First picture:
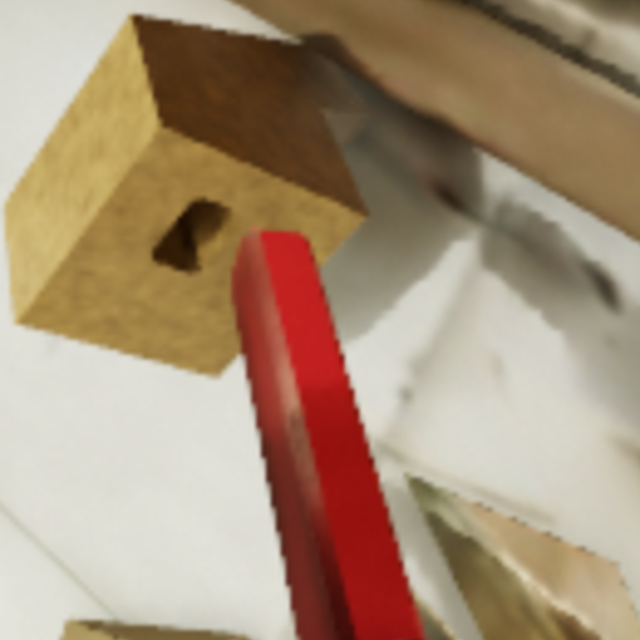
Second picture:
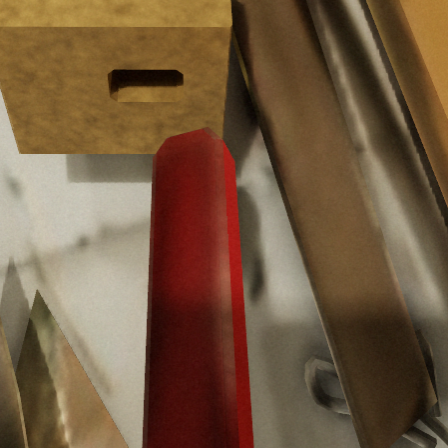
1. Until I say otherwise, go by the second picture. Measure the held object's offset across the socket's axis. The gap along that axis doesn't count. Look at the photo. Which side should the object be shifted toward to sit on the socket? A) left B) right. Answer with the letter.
A
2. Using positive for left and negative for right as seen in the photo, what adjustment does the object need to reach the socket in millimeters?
+14.0 mm
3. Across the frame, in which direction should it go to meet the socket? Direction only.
left
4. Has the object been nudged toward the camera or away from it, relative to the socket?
Away from it
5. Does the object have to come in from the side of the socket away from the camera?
Yes
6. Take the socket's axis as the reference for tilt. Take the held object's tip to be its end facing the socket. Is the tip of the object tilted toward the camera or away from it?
away
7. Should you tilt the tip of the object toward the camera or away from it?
toward
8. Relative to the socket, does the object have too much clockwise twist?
No.
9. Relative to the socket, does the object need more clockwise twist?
Yes.
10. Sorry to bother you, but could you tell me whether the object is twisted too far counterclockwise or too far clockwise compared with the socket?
Counterclockwise
